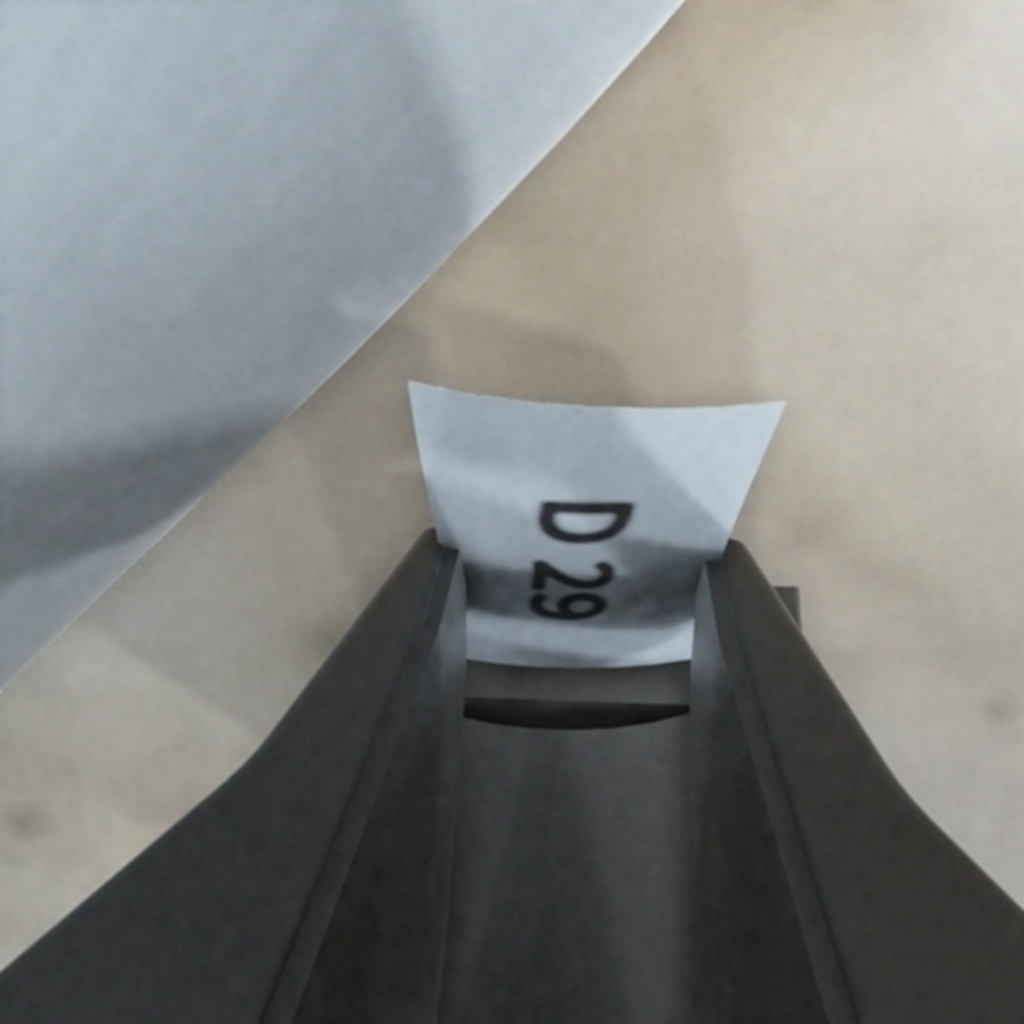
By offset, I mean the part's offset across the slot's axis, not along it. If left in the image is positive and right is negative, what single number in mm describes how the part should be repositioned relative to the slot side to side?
+0.9 mm
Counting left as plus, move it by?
0.9 mm
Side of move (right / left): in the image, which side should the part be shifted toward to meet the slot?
Left
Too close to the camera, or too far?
Too far.
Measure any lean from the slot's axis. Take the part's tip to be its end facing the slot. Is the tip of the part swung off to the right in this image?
No.
